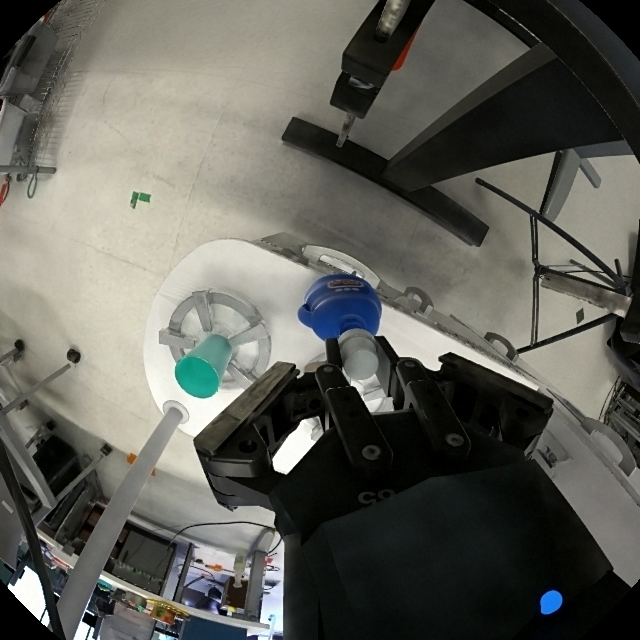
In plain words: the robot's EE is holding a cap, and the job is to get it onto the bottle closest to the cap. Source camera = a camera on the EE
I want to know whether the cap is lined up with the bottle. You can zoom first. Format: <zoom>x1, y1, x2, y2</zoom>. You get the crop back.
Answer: <zoom>290, 280, 390, 380</zoom>
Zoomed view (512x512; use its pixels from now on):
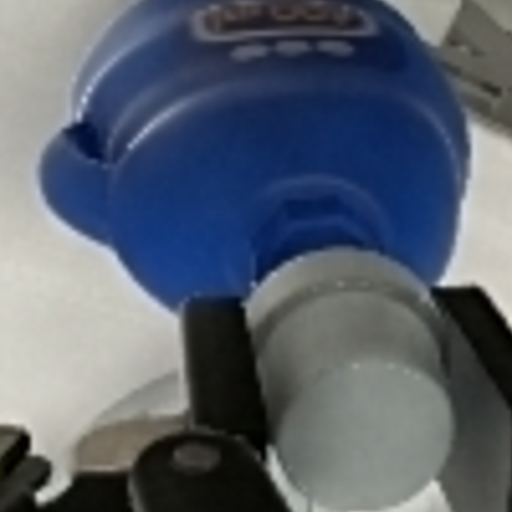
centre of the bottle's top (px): [320, 278]
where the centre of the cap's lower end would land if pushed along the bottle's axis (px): [307, 242]
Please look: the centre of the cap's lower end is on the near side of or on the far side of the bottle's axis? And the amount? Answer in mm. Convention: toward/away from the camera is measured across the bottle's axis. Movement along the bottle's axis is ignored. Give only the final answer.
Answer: near side, 5.9 mm
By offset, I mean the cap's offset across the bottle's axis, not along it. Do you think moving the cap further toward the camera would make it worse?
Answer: Yes
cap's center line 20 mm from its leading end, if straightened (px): [360, 423]
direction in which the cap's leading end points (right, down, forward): [-0.01, -0.34, 0.94]
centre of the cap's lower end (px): [337, 343]
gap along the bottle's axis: 33.3 mm
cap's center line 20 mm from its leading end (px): [360, 423]
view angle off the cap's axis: 26°
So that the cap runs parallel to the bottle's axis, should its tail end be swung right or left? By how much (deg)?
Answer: 0°
